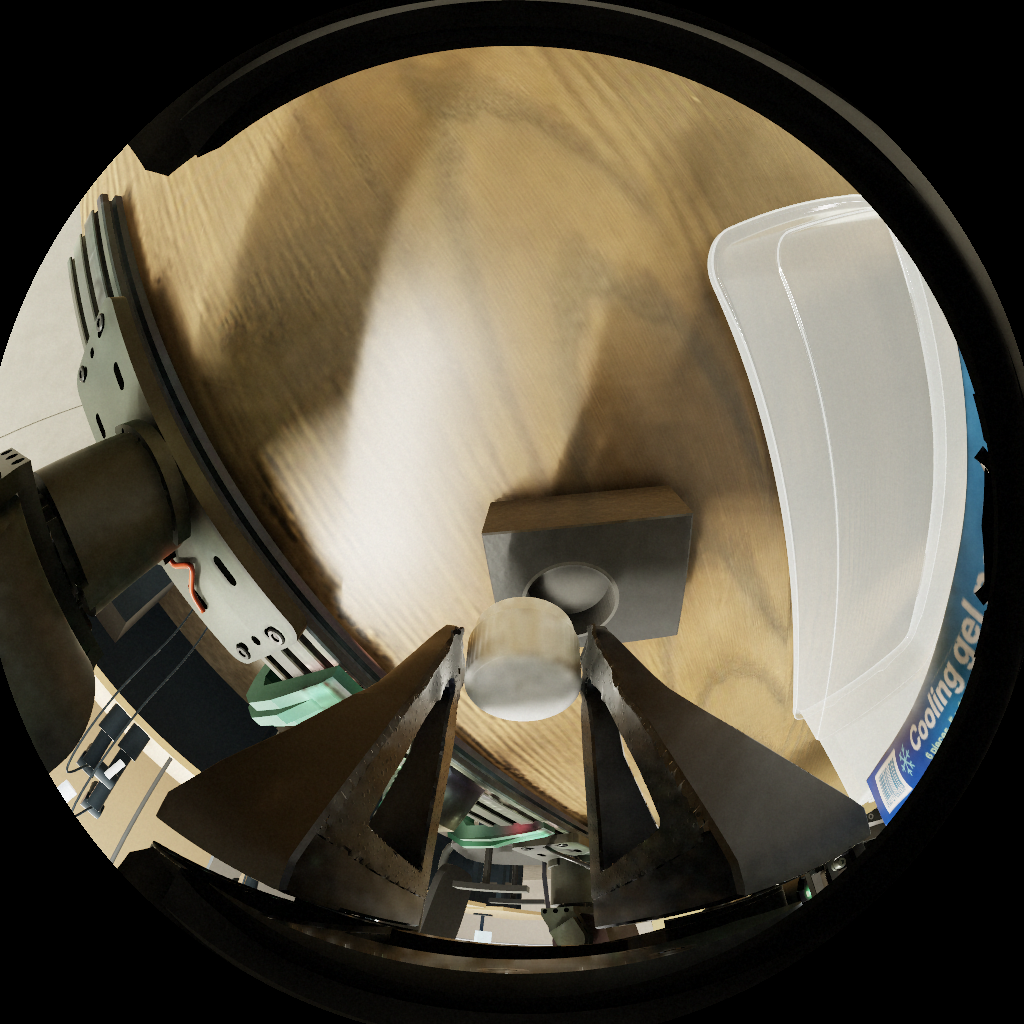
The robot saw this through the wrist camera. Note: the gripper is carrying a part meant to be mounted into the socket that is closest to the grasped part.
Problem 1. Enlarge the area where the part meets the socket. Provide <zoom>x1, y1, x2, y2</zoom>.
<zoom>330, 460, 650, 780</zoom>
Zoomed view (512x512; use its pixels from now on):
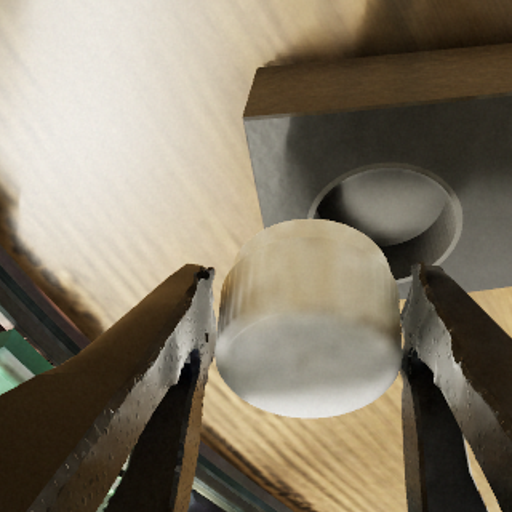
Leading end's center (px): [310, 280]
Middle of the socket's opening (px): [385, 228]
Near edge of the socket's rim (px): [385, 167]
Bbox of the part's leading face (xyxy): [230, 217, 390, 333]
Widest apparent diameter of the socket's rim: 145 px
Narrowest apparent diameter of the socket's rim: 112 px
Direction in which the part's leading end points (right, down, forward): [0.04, -0.39, 0.92]
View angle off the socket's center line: 39°
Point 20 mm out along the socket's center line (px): [392, 293]
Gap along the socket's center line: 21.6 mm
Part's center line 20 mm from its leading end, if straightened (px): [305, 366]
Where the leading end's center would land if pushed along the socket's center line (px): [314, 210]
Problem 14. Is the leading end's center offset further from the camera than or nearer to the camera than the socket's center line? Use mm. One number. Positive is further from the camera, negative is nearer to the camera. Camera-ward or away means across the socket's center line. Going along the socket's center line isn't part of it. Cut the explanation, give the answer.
-5.7
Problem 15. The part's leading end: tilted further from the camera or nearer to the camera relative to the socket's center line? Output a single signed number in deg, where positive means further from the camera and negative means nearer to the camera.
1
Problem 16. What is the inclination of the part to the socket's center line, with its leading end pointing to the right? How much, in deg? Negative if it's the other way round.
-1
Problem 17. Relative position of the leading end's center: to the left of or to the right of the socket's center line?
Left
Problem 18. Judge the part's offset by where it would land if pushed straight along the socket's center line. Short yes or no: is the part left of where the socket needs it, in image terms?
Yes
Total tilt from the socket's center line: 2°
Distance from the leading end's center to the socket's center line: 16.1 mm
